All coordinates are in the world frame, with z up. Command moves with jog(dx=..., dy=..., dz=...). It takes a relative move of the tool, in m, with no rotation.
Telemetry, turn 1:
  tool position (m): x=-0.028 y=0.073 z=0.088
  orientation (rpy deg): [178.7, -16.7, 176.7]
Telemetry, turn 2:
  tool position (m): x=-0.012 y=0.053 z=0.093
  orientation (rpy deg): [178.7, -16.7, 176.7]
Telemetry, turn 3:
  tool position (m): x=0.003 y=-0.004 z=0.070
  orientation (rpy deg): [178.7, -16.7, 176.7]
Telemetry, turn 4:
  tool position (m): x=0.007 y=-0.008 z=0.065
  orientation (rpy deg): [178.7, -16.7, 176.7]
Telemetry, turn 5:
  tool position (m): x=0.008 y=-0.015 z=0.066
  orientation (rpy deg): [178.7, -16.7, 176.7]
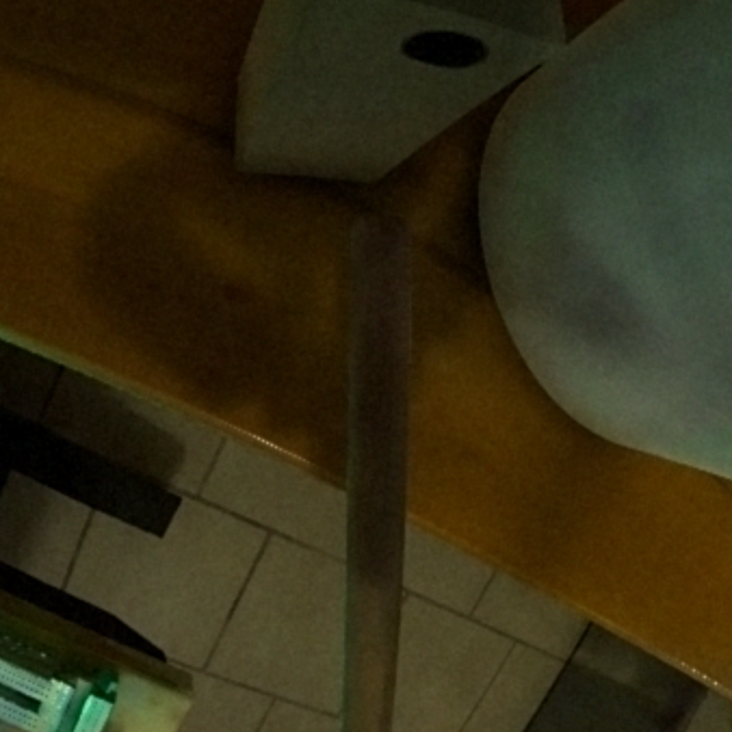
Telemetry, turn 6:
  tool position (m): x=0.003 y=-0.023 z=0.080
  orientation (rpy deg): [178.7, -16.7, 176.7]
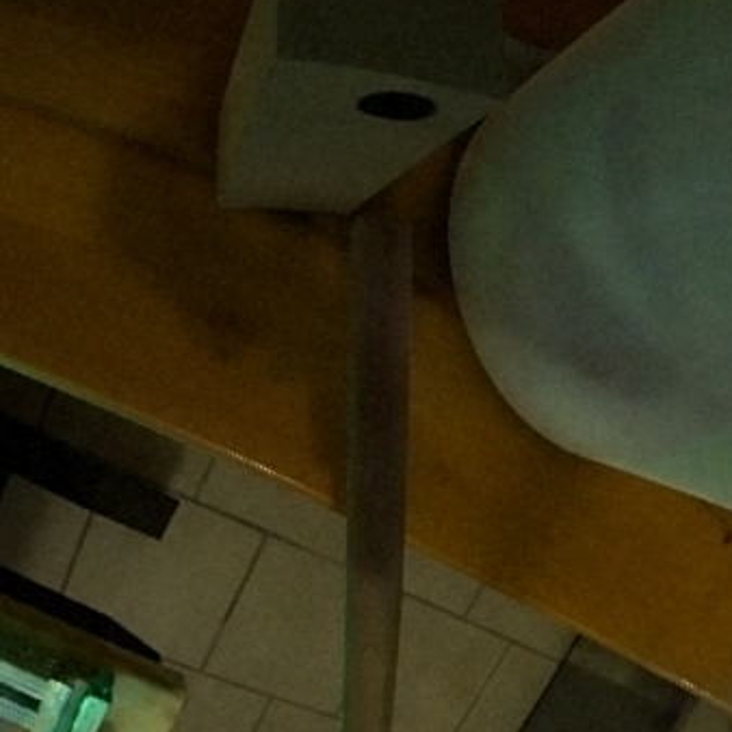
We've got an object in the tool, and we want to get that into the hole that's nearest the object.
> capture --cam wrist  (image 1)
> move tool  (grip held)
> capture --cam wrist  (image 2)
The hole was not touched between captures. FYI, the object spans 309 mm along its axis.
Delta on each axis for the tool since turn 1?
x=0.031 y=-0.096 z=-0.008
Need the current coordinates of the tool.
x=0.003 y=-0.023 z=0.080
